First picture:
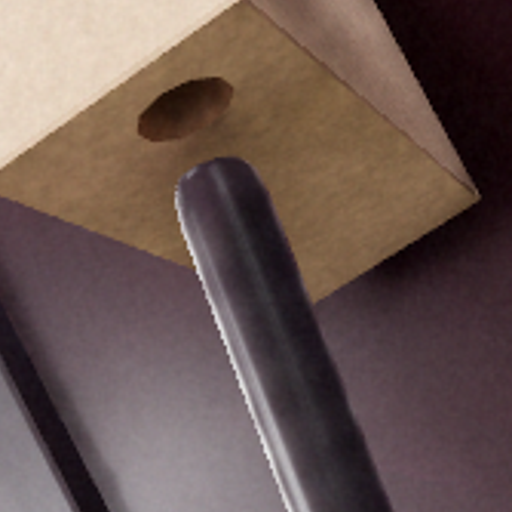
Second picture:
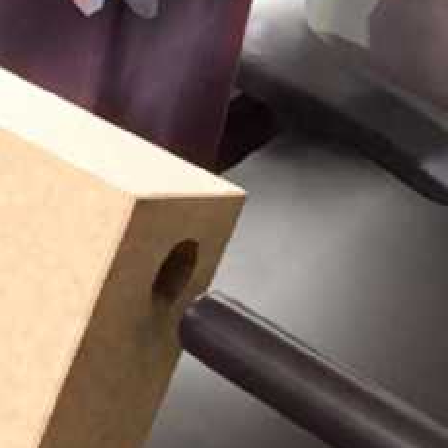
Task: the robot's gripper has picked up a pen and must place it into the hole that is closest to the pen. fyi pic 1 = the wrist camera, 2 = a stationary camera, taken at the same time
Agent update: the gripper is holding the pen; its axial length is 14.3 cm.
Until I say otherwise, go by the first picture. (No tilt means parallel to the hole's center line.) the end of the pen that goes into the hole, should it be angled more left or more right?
left

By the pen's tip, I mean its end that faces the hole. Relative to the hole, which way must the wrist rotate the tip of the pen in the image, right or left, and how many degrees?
Left, 5 degrees

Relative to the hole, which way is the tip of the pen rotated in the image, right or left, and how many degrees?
Right, 5 degrees

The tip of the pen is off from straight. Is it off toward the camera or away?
toward

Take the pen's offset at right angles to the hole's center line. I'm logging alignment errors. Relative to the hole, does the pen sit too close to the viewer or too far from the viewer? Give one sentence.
It sits too far from the viewer.

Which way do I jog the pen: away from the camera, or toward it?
toward
